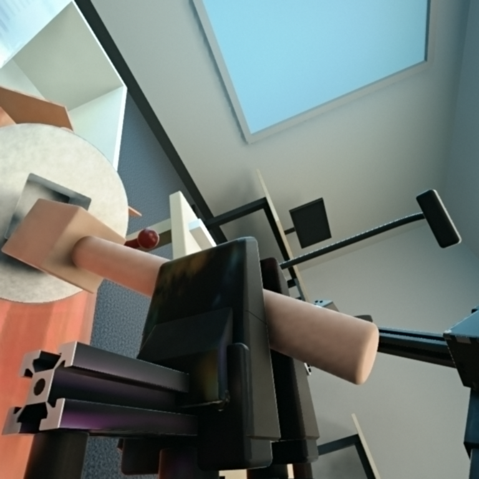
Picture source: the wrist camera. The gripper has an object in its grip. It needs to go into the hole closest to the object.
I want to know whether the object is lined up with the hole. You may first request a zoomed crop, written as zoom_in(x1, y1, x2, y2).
zoom_in(0, 150, 210, 360)
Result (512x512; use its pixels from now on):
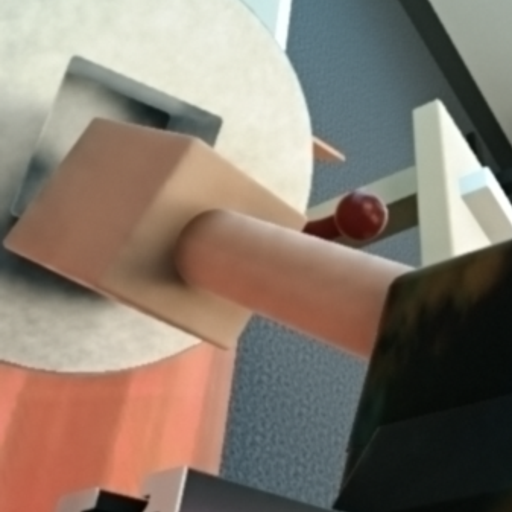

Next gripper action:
Swing the object's back end 2 degrees toward the top of the picture and 4 degrees nearer to the camera, pivoting on its leading end. Turn it 13 degrees anticlockwise, as seen from its back end. Move the object 10 mm toward the top of the picture and 1 mm further from the camera. Then guide it straight in.

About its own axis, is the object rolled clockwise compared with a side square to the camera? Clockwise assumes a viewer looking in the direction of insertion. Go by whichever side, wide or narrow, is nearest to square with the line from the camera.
Yes
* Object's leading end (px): [113, 215]
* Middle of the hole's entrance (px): [126, 161]
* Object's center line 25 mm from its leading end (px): [188, 240]
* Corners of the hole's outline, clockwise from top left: [72, 53], [224, 118], [173, 258], [8, 214]
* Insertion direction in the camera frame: [-0.79, -0.11, 0.61]
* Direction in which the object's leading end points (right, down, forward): [-0.81, -0.17, 0.56]
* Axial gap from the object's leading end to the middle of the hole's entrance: 4 mm
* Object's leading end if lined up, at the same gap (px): [134, 163]
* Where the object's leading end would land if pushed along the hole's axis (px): [105, 213]
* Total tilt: 5 degrees
